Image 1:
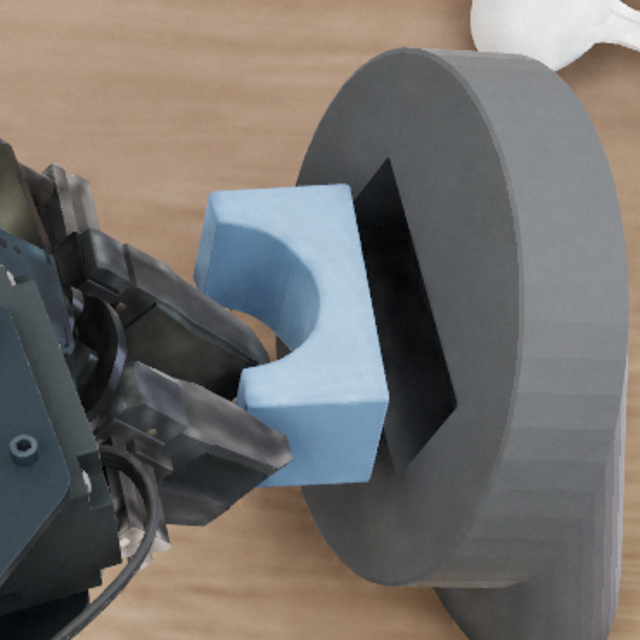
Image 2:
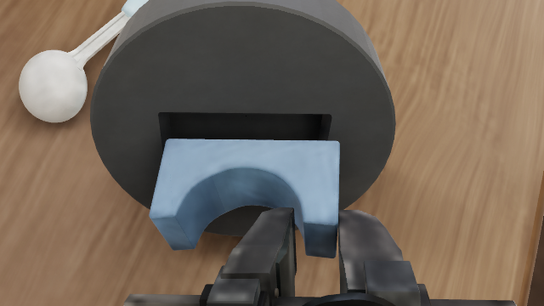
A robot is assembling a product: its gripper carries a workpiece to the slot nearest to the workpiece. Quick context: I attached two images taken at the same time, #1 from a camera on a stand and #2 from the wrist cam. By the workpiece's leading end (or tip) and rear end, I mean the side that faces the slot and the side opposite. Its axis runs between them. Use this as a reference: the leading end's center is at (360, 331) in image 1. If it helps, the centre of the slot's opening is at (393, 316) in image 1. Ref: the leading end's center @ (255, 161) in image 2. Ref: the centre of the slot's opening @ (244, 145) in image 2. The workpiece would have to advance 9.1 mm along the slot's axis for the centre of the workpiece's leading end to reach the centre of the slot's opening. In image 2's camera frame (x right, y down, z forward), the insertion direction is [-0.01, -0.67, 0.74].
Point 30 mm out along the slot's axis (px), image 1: (267, 312)
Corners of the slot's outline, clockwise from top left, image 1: (387, 151), (457, 404), (398, 483), (330, 231)
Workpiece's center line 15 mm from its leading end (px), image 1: (291, 332)
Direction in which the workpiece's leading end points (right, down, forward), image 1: [0.97, -0.01, 0.22]
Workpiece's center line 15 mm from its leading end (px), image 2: (249, 196)
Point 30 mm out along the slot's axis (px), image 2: (241, 203)
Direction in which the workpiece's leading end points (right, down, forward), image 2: [0.11, -0.83, 0.55]
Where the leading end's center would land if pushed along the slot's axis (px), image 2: (255, 145)
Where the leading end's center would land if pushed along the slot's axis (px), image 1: (397, 333)

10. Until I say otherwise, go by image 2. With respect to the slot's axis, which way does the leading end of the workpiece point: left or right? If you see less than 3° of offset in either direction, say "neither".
Right

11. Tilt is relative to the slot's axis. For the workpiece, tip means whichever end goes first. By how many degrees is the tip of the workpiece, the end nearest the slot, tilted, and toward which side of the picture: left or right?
6° to the right

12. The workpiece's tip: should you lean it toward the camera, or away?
away

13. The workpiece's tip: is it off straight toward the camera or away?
Toward, by 15°.

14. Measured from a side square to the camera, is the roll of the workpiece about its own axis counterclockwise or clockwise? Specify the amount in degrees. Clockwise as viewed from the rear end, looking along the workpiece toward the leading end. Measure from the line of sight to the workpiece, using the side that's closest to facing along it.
Counterclockwise, 14°

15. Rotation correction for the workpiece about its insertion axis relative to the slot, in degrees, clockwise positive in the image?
+8

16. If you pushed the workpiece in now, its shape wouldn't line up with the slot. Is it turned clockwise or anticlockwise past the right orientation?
It's turned anticlockwise past it.
